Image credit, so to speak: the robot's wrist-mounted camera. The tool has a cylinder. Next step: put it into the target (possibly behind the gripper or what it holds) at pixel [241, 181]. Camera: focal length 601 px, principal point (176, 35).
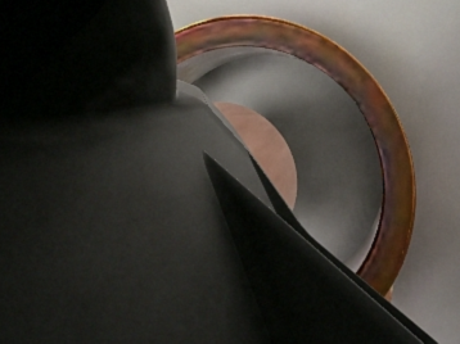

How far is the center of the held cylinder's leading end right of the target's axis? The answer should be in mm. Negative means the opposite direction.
-5.5

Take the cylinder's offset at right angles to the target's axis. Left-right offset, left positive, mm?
5.5 mm

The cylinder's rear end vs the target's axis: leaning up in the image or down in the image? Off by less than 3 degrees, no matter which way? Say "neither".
neither

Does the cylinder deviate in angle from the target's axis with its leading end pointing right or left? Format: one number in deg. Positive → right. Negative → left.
-1

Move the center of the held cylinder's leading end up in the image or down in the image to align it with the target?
Down

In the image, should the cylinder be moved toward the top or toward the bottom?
Bottom
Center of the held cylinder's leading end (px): (220, 178)
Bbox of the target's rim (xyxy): [116, 46, 384, 322]
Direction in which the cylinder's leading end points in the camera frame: [0.29, 0.09, 0.95]

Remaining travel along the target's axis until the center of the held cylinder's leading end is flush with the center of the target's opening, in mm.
Hard to tell from nearly end-on: roughly 0 to 14 mm. A side view would help.
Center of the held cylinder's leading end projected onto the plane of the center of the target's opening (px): (222, 177)
